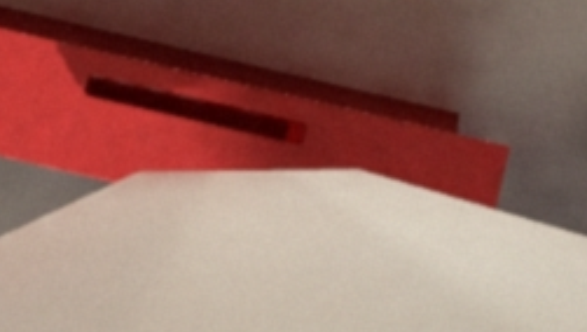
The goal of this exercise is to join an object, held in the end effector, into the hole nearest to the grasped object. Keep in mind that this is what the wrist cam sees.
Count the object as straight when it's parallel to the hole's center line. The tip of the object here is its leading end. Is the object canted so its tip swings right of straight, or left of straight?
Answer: Right
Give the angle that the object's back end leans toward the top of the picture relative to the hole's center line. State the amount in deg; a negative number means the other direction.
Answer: 0
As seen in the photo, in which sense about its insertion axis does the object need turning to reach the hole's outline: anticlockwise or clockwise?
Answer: clockwise
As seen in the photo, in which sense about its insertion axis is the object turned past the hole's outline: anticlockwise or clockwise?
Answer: anticlockwise
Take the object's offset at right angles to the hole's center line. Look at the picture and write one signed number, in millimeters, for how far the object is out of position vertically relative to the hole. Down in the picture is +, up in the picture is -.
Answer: +10.1 mm
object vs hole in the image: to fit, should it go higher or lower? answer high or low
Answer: high
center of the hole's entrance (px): [195, 109]
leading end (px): [249, 179]
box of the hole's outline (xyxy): [83, 72, 308, 145]
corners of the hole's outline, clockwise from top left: [88, 72], [308, 123], [303, 145], [83, 94]
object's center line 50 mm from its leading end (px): [252, 187]
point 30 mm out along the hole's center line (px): [206, 108]
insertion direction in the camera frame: [-0.05, -0.01, 1.00]
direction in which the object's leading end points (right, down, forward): [0.01, 0.00, 1.00]
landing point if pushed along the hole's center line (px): [243, 177]
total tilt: 3°
